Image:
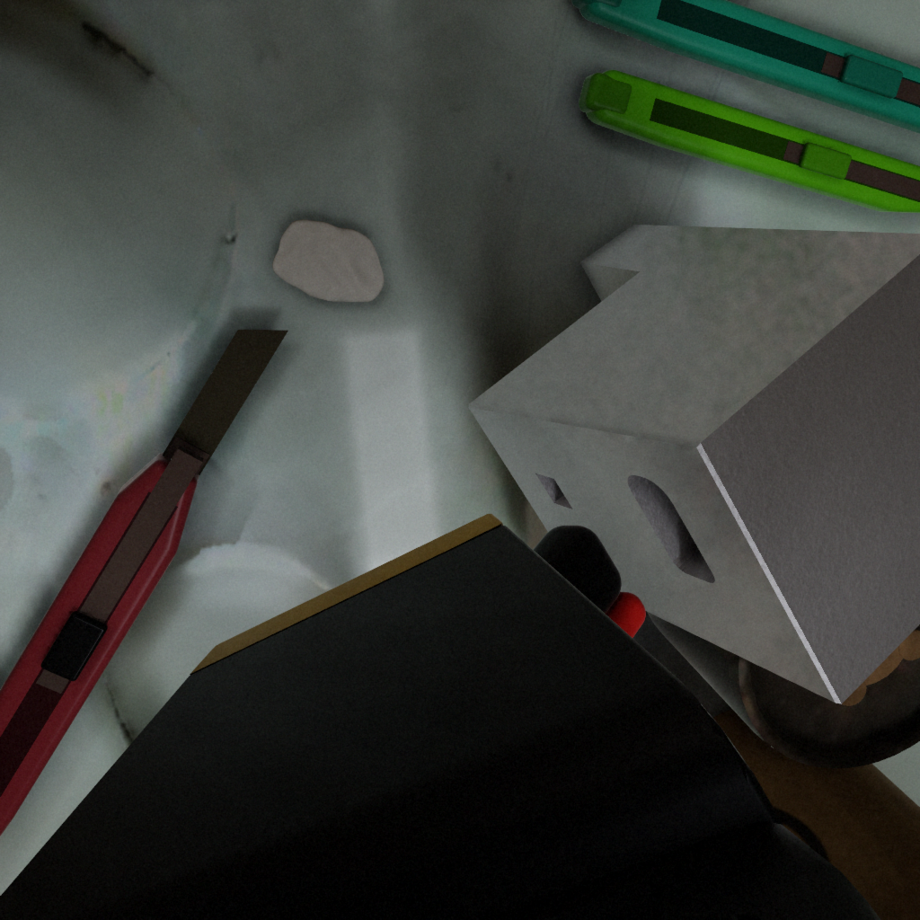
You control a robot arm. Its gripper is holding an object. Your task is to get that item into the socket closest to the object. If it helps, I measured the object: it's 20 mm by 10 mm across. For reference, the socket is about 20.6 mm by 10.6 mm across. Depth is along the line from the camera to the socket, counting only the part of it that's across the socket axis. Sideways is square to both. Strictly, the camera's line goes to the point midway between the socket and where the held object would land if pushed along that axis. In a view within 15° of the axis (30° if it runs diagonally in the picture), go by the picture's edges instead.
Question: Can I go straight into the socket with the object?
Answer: Not yet. Tilt the object's rear end 10° toward the top of the picture and 16° to the far side, pivoting on its leading end. Shift the object 2 mm toward the bottom of the picture. Then guide it straight in.
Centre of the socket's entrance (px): (669, 528)
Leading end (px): (604, 566)
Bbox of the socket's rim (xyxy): [627, 475, 714, 583]
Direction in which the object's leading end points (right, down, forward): [0.60, -0.61, 0.52]
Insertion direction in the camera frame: [0.76, -0.60, 0.24]
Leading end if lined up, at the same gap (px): (614, 576)
